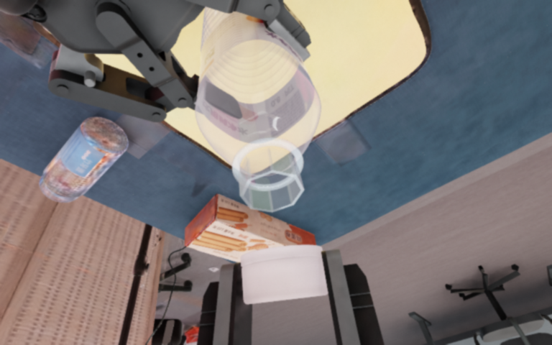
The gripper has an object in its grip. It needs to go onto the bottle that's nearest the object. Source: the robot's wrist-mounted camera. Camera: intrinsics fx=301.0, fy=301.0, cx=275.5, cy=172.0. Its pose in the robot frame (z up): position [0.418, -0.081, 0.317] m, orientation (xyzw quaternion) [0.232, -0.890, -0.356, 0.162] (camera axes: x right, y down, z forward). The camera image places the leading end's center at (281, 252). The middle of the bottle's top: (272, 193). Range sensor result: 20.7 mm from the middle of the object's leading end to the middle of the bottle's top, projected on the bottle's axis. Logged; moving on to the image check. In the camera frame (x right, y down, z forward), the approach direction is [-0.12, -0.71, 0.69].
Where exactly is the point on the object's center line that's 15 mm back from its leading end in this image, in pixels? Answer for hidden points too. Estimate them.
(285, 293)
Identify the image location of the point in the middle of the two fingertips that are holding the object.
(284, 282)
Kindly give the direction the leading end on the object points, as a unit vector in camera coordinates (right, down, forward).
[-0.11, -0.91, 0.39]
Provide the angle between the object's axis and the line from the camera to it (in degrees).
82 degrees
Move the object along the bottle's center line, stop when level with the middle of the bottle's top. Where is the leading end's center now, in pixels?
(274, 210)
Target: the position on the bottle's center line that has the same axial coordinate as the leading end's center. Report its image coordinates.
(279, 236)
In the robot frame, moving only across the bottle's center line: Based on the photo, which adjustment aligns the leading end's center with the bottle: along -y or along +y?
-y
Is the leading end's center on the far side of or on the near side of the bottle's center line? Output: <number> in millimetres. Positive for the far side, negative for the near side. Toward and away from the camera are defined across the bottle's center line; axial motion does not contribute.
+12
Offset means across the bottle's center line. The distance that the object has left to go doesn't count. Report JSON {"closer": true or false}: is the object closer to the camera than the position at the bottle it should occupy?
{"closer": false}
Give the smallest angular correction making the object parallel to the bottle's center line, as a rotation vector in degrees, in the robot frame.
[18, 11, 0]
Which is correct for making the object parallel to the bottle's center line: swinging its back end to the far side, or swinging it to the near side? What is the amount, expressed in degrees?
Near side, 21 degrees
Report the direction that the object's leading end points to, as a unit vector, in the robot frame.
[0.19, -0.31, -0.93]
